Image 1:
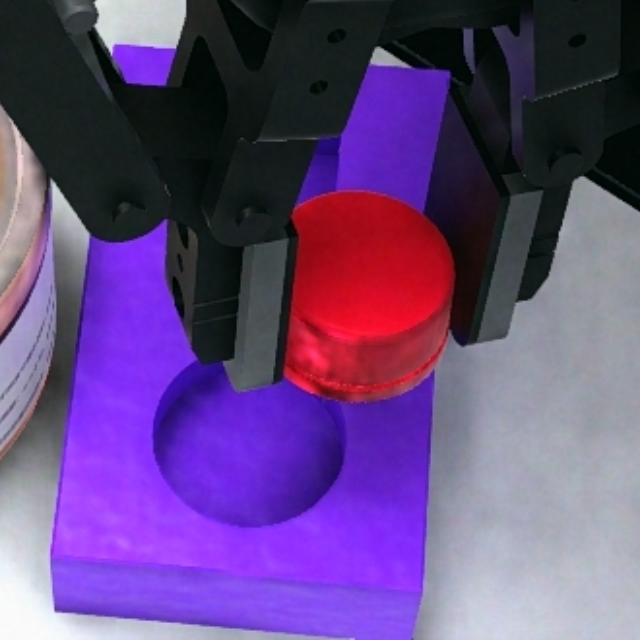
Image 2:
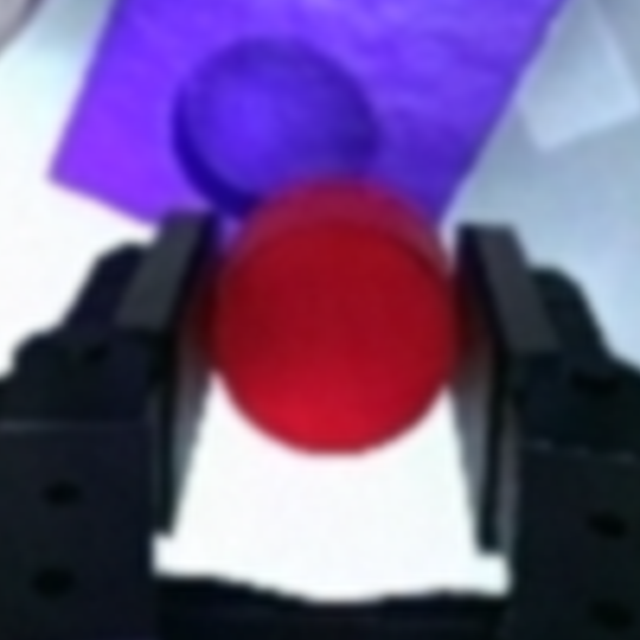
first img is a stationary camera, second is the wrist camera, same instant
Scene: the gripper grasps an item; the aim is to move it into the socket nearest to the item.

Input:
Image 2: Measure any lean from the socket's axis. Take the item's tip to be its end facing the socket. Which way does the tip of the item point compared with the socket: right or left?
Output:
Left
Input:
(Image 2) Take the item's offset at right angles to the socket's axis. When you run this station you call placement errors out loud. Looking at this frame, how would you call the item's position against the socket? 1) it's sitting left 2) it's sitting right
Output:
2
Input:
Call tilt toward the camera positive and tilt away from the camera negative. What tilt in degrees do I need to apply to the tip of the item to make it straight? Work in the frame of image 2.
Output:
+11°
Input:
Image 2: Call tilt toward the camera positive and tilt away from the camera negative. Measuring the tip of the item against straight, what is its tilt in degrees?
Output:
-11°
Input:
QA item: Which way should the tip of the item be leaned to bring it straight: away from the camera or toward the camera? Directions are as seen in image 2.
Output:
The tip should be leaned 11° toward the camera.
